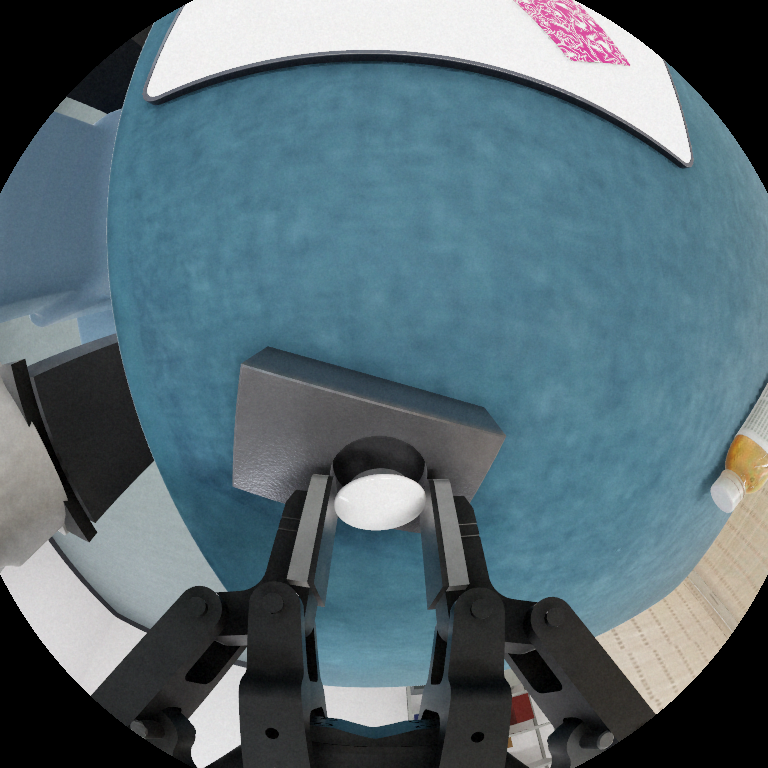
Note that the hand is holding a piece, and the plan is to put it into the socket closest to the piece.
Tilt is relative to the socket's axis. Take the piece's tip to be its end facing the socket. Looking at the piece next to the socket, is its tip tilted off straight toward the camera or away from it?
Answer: Its tip is tilted off toward the camera.

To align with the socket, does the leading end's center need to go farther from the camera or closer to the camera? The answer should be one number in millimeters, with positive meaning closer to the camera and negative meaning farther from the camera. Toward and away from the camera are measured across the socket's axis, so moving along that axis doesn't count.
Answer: +0.6

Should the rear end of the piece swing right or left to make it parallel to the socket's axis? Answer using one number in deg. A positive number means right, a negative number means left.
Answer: -4

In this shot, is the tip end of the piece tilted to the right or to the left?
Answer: It's tilted to the left.
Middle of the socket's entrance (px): (378, 477)
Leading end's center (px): (378, 488)
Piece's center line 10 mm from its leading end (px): (381, 512)
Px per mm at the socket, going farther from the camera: 2.3
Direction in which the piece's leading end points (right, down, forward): [-0.09, -0.51, 0.86]
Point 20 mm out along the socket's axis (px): (379, 519)
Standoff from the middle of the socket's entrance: 4.8 mm
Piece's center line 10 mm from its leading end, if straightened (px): (378, 508)
